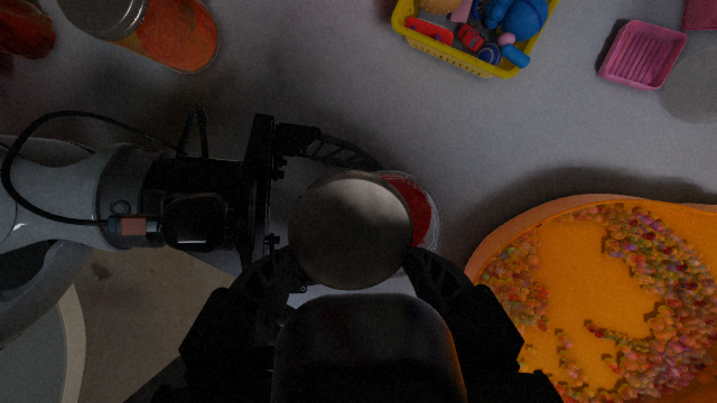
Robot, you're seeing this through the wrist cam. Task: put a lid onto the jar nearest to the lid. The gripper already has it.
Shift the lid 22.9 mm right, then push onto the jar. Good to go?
Not yet. Tilt the lid's rear end 12 degrees left and 9 degrees up in the image, pivoting on its leading end. Then make that move, and guide it straight on.
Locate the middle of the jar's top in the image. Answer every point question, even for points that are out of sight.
[385, 227]
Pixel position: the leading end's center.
[351, 231]
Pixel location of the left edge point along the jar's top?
[332, 225]
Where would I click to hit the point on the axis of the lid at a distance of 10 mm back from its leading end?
[351, 237]
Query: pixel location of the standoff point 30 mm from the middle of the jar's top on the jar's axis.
[382, 237]
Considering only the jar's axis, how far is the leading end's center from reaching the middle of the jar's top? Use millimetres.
Can't tell exactly from nearly end-on: about 5 to 26 mm. A side view would help.
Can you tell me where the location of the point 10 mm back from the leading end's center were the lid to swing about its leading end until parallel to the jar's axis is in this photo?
[348, 234]
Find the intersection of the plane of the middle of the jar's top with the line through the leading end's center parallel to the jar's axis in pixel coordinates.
[355, 225]
